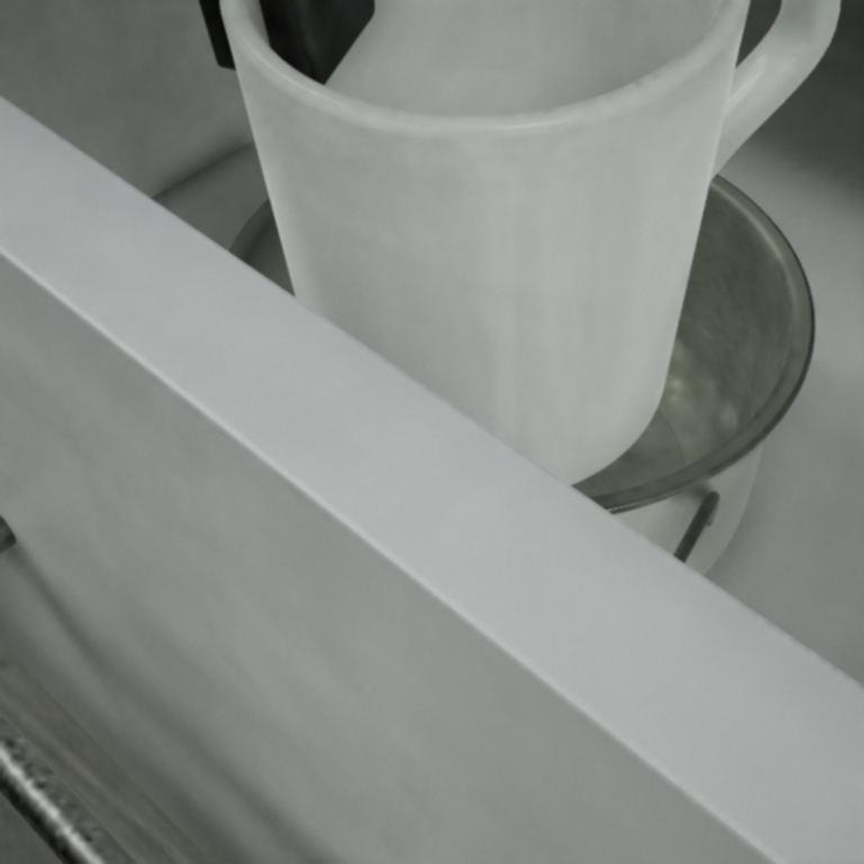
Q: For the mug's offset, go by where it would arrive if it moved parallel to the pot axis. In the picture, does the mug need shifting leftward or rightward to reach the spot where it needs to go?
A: It needs shifting rightward.
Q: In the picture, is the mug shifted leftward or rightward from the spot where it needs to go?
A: It's shifted leftward.
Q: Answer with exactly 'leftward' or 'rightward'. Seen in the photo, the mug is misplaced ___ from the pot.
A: leftward
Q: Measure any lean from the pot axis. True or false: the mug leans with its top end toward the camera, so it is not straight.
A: True
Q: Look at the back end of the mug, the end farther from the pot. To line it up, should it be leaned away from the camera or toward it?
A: Away
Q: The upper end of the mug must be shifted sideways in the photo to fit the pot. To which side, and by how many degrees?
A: Right, 2°
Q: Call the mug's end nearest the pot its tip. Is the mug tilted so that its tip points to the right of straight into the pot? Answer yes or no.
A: yes
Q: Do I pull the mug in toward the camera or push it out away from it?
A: Push it out away from the camera, 27 mm.
